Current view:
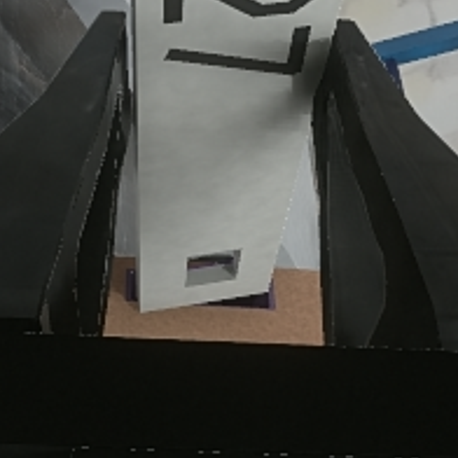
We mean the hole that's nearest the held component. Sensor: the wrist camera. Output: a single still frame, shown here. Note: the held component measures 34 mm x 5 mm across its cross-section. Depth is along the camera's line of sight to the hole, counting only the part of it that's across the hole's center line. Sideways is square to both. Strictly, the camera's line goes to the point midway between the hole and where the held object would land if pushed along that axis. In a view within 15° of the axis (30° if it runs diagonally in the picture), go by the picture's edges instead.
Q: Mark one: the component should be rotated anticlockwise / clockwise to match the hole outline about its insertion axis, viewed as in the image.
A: clockwise
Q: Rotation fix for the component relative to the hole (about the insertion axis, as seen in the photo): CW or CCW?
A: CW
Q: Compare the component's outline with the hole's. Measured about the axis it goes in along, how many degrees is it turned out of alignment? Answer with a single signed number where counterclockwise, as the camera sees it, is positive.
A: +9 degrees
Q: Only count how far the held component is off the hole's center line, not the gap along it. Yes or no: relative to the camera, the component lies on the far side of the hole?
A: No
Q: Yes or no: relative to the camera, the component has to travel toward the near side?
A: No
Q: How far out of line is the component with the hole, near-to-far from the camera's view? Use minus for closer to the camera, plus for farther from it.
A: -2.9 mm
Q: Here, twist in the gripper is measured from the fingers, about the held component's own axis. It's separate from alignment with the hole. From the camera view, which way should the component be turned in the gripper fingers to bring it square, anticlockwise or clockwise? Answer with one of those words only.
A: clockwise
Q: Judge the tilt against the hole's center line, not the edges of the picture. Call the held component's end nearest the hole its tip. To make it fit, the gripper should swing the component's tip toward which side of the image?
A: Left
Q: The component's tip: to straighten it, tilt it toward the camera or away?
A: Toward, by 7°.
